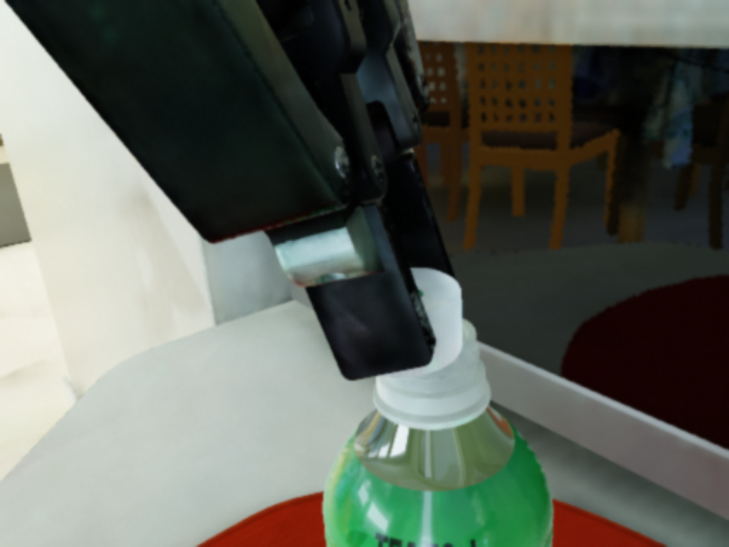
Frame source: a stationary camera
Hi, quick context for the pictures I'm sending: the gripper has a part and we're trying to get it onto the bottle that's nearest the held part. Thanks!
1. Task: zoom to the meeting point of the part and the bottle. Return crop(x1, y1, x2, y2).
crop(260, 240, 510, 490)
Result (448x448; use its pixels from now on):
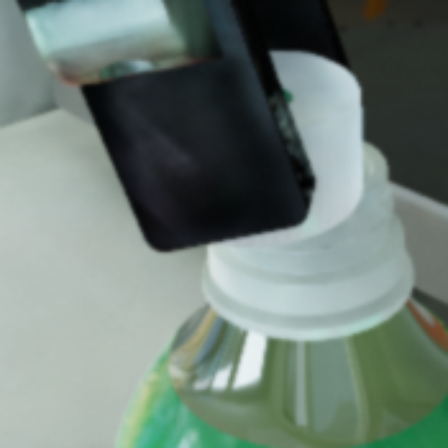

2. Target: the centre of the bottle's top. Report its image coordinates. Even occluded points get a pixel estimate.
[302, 166]

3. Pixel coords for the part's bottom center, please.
[251, 192]

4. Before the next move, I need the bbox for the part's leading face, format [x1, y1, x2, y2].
[142, 143, 362, 250]

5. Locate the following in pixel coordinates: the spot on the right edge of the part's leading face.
[362, 189]

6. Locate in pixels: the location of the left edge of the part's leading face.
[142, 196]

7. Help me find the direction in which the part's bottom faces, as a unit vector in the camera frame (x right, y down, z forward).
[0.06, 0.92, 0.39]

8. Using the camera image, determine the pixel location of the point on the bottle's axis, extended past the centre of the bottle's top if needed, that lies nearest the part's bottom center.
[301, 144]

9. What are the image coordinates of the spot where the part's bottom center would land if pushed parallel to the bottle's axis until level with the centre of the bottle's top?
[253, 215]

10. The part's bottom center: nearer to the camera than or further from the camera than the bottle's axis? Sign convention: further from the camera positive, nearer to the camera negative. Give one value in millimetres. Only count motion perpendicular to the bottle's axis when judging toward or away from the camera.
-14.0

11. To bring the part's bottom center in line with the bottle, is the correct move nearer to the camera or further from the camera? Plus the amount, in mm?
further, 14.0 mm

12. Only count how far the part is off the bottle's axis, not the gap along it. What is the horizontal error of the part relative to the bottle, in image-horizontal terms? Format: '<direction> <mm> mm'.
left 7.5 mm

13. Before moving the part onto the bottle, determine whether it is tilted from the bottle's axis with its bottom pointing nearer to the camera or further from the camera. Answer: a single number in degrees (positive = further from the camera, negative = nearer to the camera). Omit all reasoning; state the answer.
0
